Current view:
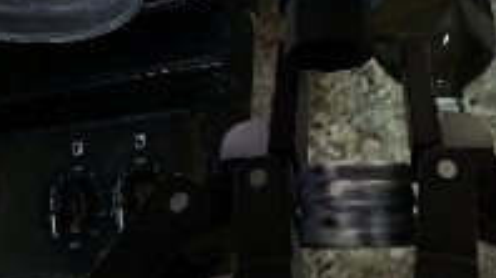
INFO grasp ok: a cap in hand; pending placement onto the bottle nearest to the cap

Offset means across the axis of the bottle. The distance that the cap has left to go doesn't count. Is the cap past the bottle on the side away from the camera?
Yes
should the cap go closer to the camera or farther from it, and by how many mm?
closer to the camera, 10.4 mm
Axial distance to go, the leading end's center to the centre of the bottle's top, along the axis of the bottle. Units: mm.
27.2 mm
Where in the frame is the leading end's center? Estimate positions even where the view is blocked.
[355, 168]
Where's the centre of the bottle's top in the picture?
[330, 55]
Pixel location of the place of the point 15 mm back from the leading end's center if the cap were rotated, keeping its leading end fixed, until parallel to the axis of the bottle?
[358, 232]
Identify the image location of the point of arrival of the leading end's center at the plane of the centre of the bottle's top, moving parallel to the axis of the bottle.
[350, 69]
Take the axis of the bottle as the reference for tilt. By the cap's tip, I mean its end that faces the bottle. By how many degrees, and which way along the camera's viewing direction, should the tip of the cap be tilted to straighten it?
4° away from the camera
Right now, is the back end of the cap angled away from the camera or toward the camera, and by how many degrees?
Away from the camera, 4 degrees
